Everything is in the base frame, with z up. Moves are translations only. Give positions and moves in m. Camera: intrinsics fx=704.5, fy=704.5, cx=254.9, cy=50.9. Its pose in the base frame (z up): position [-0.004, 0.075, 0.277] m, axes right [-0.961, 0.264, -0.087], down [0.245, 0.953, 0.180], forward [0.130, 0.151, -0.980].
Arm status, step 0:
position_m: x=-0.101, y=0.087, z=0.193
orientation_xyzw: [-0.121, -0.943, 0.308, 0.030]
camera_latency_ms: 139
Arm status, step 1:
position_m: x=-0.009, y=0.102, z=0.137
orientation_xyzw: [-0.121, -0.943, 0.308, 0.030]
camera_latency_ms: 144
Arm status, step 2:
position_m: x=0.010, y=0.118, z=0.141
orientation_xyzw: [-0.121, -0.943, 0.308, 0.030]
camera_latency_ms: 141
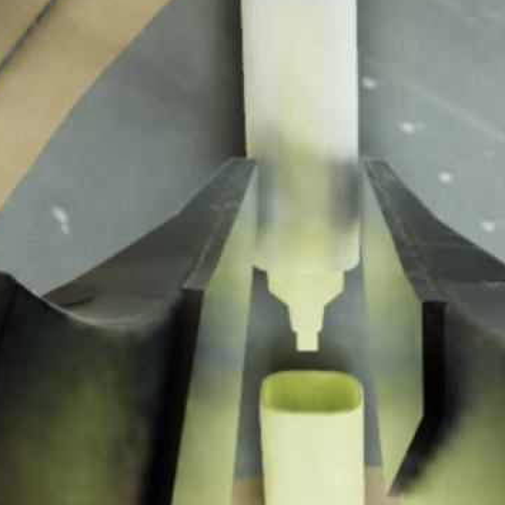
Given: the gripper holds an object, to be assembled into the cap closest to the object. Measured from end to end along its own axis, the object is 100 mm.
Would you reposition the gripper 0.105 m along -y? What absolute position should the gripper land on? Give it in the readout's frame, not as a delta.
x=0.010, y=0.013, z=0.141
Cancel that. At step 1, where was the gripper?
x=-0.009, y=0.102, z=0.137
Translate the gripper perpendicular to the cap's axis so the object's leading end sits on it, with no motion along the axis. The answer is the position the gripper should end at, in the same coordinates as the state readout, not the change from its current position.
x=0.010, y=0.118, z=0.139
